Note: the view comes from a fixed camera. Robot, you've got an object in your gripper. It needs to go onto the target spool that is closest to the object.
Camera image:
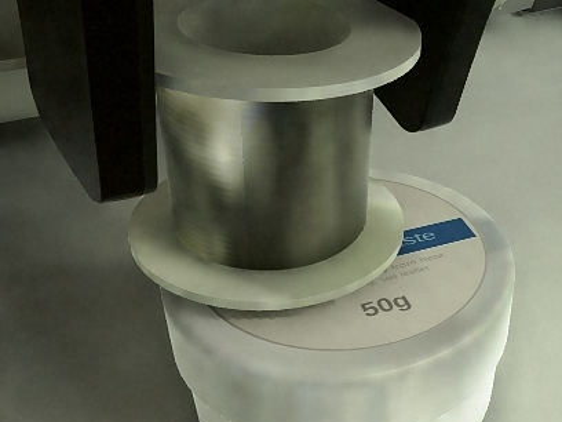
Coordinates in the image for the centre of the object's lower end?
(273, 225)
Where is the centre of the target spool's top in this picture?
(347, 251)
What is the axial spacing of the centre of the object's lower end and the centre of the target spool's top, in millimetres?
2 mm
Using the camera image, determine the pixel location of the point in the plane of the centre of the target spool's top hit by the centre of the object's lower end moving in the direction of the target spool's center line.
(274, 236)
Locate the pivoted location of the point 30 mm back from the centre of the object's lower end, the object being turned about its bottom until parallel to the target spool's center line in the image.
(260, 42)
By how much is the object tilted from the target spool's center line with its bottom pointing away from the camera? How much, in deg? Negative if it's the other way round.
0
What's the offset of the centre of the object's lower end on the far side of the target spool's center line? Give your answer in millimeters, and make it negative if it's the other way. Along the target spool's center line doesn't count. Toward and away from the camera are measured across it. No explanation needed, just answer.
+4
